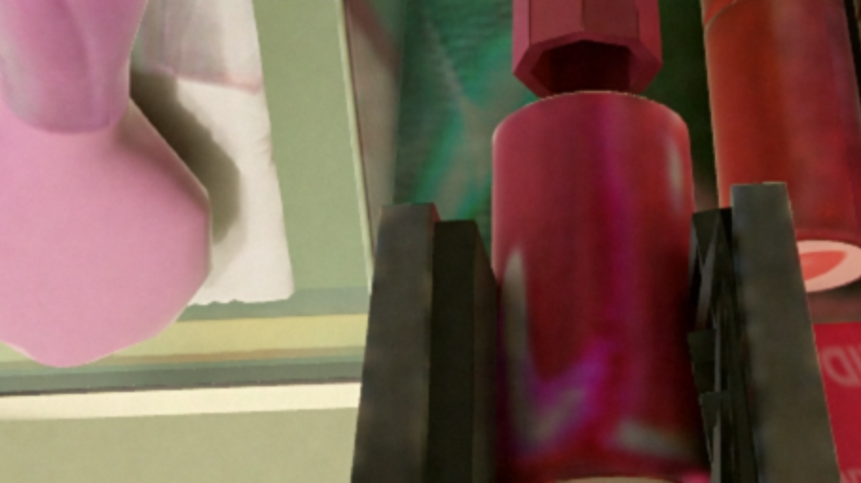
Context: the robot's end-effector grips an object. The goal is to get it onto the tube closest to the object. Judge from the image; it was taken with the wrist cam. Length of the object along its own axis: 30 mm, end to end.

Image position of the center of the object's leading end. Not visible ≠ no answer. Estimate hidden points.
(590, 136)
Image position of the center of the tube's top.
(586, 70)
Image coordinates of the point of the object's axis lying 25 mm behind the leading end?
(602, 430)
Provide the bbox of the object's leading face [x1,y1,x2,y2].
[492, 88, 687, 179]
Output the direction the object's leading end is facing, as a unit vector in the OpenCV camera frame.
[-0.03, -0.81, 0.58]
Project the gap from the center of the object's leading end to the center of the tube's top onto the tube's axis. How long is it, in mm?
4.6 mm
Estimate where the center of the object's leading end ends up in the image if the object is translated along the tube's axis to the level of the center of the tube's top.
(588, 89)
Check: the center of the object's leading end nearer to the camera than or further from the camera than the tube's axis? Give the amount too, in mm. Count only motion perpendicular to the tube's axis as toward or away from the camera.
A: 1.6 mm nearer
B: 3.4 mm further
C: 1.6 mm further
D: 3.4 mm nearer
B
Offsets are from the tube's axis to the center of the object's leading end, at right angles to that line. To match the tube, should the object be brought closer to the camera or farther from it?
Closer
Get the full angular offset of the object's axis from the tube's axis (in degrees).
0.5°
